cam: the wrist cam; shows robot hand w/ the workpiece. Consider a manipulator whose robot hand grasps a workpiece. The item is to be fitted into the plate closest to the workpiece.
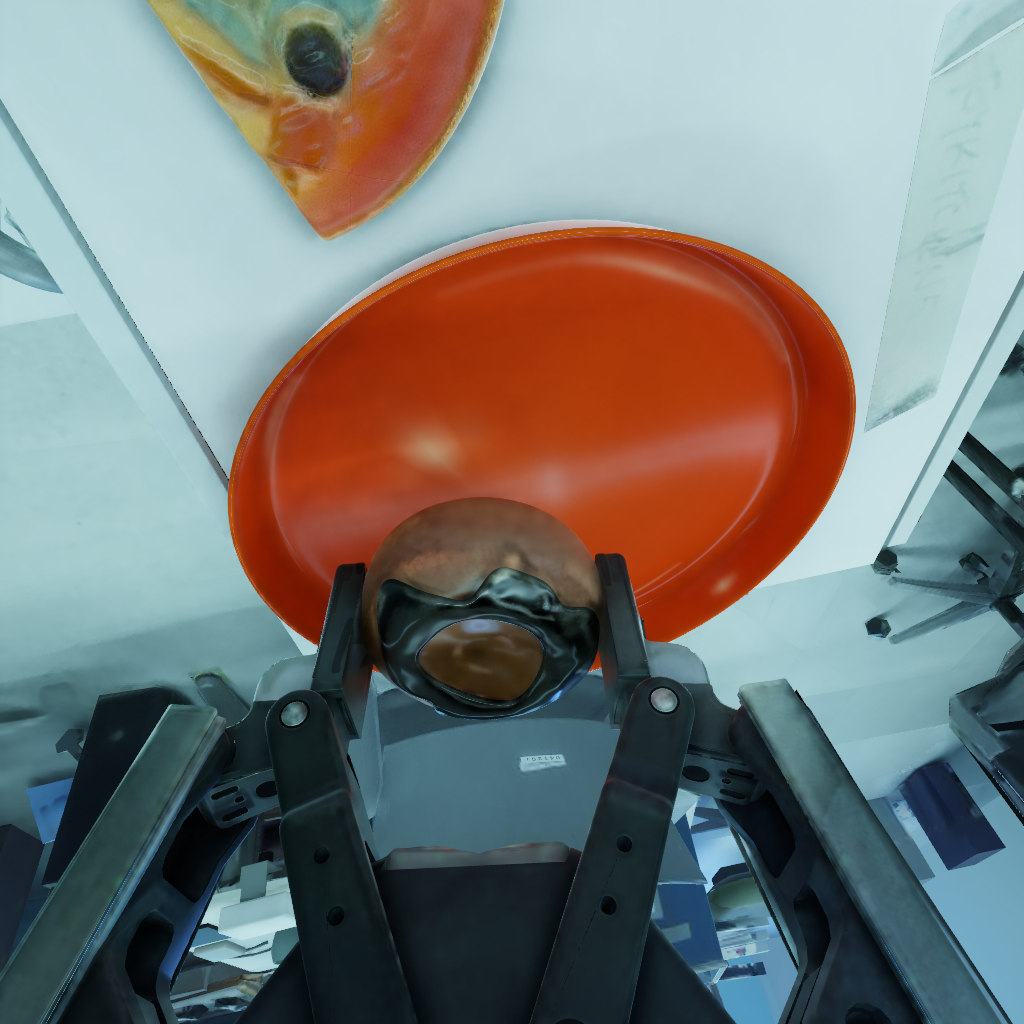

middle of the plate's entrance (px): (555, 530)
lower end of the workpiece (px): (483, 581)
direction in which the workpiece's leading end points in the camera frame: [-0.03, -0.60, 0.80]
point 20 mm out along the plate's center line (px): (571, 581)
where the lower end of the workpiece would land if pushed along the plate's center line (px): (472, 520)

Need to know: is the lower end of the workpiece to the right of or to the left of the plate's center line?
left

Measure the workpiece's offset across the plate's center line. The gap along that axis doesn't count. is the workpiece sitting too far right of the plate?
no

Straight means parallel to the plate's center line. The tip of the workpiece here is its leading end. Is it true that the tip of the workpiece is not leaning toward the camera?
Yes

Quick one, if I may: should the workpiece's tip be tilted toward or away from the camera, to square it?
Toward

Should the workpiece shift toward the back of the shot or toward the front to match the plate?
Toward the back
